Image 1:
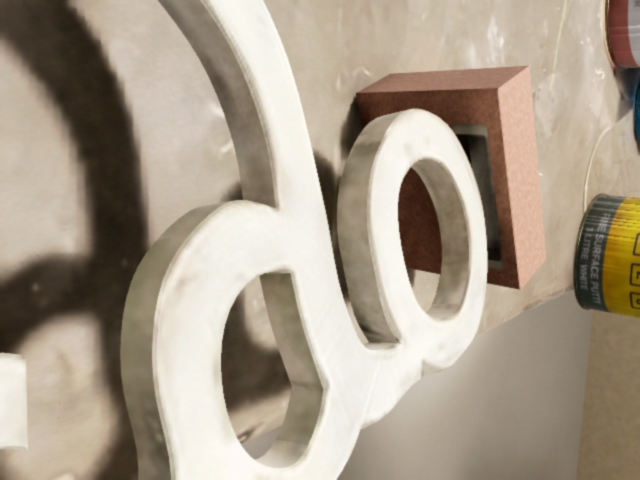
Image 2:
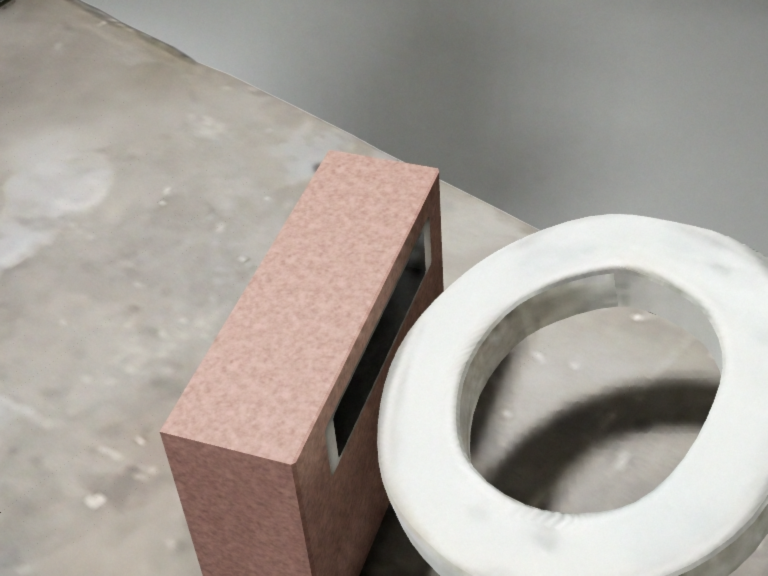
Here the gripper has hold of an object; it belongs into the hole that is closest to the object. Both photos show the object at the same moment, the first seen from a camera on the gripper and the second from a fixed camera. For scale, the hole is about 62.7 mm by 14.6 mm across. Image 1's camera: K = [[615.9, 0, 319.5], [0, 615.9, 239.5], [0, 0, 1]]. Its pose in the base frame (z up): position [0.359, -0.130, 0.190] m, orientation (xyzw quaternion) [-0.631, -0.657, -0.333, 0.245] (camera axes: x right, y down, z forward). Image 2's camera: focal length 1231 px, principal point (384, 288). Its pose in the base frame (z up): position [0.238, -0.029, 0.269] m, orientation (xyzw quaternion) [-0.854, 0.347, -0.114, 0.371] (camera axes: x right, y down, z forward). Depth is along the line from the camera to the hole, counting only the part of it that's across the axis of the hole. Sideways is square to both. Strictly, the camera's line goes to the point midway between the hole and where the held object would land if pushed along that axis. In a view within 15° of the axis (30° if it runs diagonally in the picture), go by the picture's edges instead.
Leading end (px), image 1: (465, 193)
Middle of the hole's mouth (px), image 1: (478, 199)
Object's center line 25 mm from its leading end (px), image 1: (441, 214)
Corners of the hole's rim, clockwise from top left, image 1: (454, 134), (485, 134), (501, 261), (472, 257)
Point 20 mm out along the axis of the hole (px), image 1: (456, 220)
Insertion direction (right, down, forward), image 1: [0.63, -0.48, 0.61]
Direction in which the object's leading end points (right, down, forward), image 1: [0.56, -0.40, 0.72]
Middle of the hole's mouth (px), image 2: (383, 338)
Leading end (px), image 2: (401, 368)
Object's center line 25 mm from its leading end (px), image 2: (501, 392)
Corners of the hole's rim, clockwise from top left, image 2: (423, 229), (425, 271), (338, 459), (332, 417)
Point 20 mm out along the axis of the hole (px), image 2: (465, 355)
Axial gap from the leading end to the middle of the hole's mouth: 0.0065 m
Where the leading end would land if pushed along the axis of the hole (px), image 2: (375, 363)
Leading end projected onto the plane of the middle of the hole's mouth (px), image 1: (472, 187)
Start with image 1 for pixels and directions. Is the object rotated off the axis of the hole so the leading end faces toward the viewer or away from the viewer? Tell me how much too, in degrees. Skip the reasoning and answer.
9° away
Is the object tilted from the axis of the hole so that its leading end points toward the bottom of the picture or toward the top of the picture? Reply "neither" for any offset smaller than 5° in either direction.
neither
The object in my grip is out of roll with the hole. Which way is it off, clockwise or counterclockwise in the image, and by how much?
Counterclockwise, by 10°.
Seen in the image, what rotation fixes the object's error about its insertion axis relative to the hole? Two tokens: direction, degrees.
clockwise 10
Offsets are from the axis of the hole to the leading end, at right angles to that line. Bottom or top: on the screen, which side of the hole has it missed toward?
top
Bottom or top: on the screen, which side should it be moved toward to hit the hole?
bottom
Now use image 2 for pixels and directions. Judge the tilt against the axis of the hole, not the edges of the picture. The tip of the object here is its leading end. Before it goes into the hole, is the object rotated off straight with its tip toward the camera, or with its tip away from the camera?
It's rotated with its tip away from the camera.
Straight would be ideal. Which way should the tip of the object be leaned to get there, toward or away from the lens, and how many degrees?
Toward the lens, 9°
